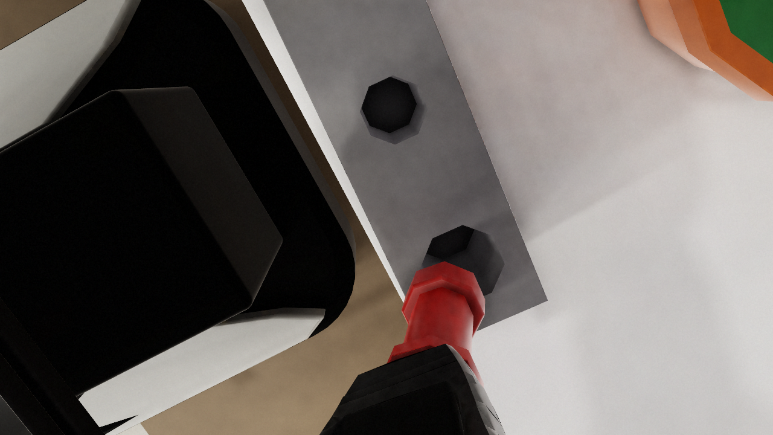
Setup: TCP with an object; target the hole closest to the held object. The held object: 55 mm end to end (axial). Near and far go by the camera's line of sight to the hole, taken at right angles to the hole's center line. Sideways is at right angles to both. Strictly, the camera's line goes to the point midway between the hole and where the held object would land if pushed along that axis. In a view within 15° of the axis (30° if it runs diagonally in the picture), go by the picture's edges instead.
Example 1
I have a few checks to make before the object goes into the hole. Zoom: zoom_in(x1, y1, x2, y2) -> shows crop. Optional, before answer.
zoom_in(320, 185, 570, 435)
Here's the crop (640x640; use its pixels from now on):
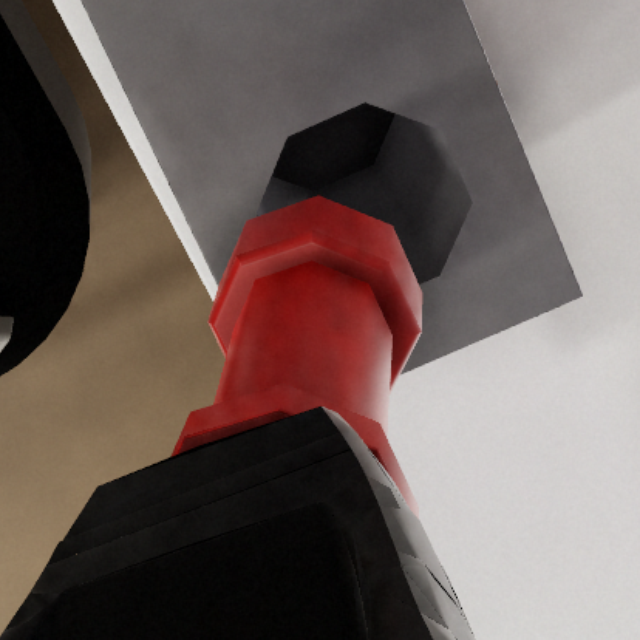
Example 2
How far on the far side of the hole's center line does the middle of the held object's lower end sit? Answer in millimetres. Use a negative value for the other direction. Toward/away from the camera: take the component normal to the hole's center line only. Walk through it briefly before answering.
Leading end at (320, 283), hole at (364, 207)
Gap along the axis ≈ 8.2 mm
Pushed straight in, it lands at (309, 254)
Its miss has a component of 21.2 px further from the camera
Scale that way ≈ 8.71 px/mm
Offset = 21.2 / 8.71 = 2.4 mm
Final answer: 2.4
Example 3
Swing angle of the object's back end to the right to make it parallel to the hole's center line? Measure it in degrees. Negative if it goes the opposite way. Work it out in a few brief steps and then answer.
Leading end at (320, 283)
20 mm back along its center line: (303, 387)
If it were straight, that would be at (352, 370)
The difference has a component of 52.2 px to the left
At about 11.26 px/mm, that's 52.2 / 11.26 = 4.6 mm
Its back end leans asin(4.6 / 20) = 13° that way, so its leading end points to the right
Final answer: 13
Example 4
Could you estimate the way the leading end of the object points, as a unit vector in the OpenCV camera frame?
[0.17, -0.33, 0.93]
